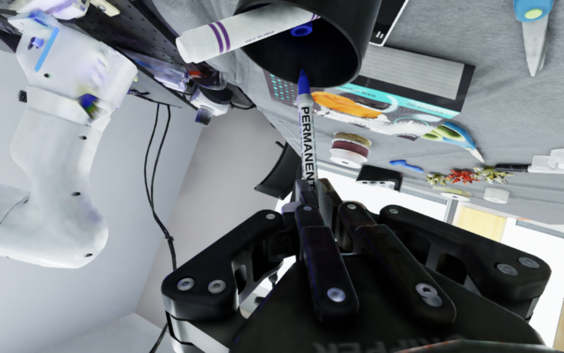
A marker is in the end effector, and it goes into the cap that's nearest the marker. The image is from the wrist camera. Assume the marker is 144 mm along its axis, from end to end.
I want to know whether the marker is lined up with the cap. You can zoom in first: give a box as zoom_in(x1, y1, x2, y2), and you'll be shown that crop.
zoom_in(240, 0, 360, 120)
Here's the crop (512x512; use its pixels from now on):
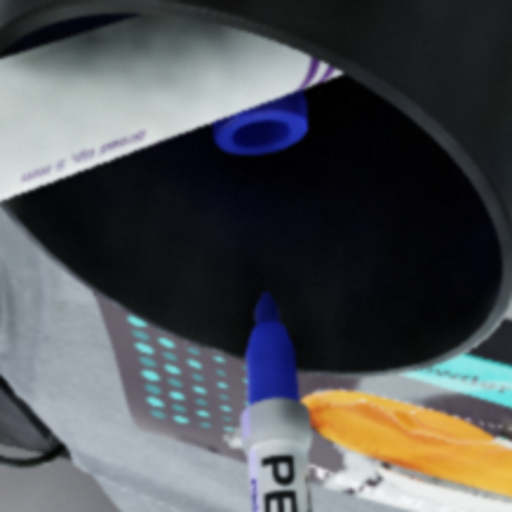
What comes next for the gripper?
Swing the marker's back end 18 degrees farther from the camera, pivoting on its leading end. Shift the marker 1.5 mm right. Then slide it straight in.
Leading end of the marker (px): (265, 294)
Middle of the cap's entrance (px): (261, 134)
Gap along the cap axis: 26.2 mm
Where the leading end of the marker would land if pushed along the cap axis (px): (251, 136)
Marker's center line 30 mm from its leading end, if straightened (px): (281, 471)
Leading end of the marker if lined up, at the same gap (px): (274, 293)
